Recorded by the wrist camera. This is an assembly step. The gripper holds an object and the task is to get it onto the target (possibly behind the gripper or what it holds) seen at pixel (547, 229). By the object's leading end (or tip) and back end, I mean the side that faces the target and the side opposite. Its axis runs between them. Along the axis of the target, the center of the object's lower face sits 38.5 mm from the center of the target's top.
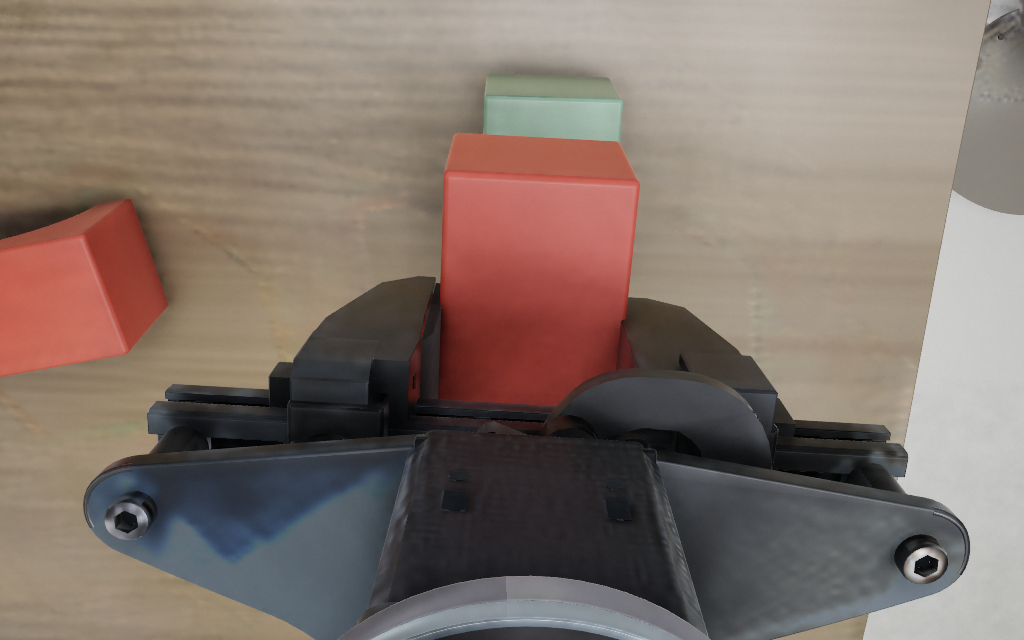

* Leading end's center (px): (527, 292)
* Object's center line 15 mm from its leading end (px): (528, 323)
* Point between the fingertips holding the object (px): (528, 344)
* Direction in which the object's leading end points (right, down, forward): [0.00, -0.38, 0.93]
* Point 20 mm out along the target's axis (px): (551, 258)
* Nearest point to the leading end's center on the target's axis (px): (555, 291)
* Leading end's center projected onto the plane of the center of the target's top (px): (523, 231)
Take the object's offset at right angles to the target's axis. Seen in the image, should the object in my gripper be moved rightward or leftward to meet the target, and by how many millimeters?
Rightward, 5 mm
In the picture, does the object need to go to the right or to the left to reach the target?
It needs to go to the right.
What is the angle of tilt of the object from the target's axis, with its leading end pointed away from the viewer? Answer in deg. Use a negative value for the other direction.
1
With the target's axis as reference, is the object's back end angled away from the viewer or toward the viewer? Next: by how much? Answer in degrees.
1° toward
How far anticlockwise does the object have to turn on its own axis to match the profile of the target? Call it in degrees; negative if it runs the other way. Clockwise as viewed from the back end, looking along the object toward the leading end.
1
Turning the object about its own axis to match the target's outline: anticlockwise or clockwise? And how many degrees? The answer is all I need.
1° anticlockwise
